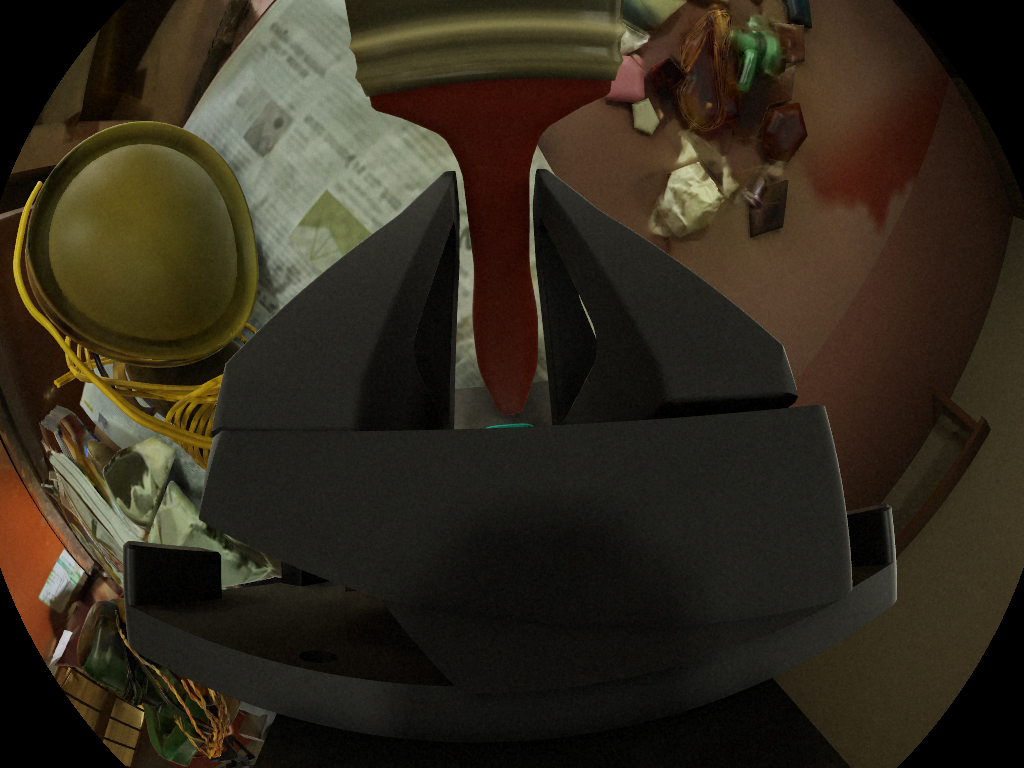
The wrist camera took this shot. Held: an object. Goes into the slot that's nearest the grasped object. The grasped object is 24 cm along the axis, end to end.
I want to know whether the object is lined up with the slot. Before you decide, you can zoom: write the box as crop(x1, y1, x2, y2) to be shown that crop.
crop(390, 260, 610, 480)
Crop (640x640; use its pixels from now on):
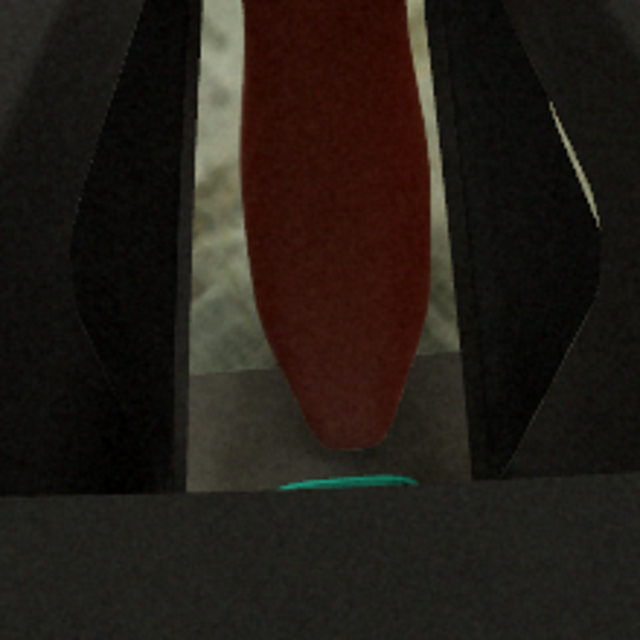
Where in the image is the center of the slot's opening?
(344, 510)
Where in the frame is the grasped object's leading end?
(351, 442)
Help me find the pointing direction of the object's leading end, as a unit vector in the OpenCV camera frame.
[0.03, 0.56, 0.83]
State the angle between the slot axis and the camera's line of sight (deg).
34°
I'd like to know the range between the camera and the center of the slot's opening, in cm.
17.3 cm
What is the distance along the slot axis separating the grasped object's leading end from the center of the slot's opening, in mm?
3.2 mm
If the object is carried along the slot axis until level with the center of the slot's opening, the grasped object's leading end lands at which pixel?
(352, 454)
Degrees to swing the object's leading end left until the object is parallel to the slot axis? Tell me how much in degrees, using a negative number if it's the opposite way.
0
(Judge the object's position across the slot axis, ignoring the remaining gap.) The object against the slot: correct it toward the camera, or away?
toward the camera
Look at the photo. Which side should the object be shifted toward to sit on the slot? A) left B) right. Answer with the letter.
A
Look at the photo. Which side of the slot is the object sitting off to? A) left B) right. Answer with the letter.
B
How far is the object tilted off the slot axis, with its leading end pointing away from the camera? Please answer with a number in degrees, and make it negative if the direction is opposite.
8
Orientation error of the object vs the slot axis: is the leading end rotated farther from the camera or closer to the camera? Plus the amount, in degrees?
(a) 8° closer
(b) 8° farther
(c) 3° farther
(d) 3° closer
b
